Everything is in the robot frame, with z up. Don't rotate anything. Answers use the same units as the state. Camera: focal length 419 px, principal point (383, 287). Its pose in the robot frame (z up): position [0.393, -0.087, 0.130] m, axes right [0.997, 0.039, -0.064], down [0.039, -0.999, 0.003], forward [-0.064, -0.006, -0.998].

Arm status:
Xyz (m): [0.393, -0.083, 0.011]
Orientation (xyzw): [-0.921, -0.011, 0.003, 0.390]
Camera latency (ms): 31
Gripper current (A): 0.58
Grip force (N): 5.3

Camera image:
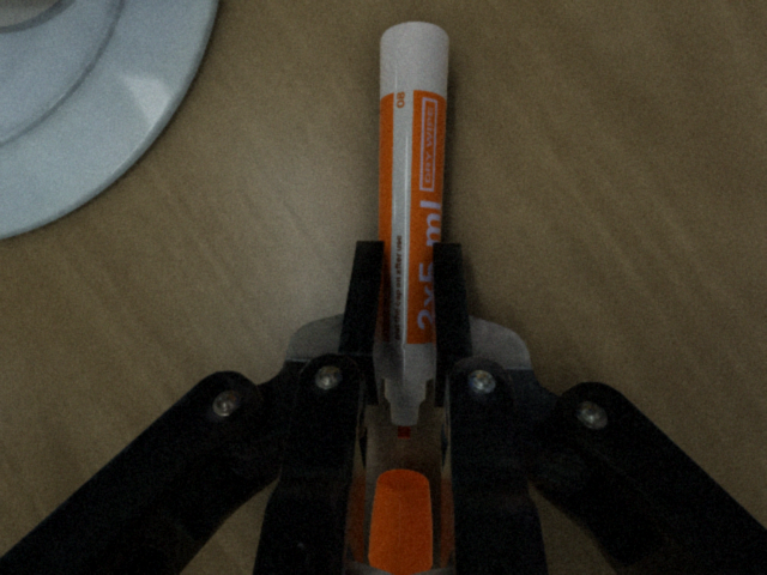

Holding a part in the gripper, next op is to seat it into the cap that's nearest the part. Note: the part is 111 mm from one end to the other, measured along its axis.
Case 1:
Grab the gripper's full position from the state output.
[0.393, -0.083, 0.011]
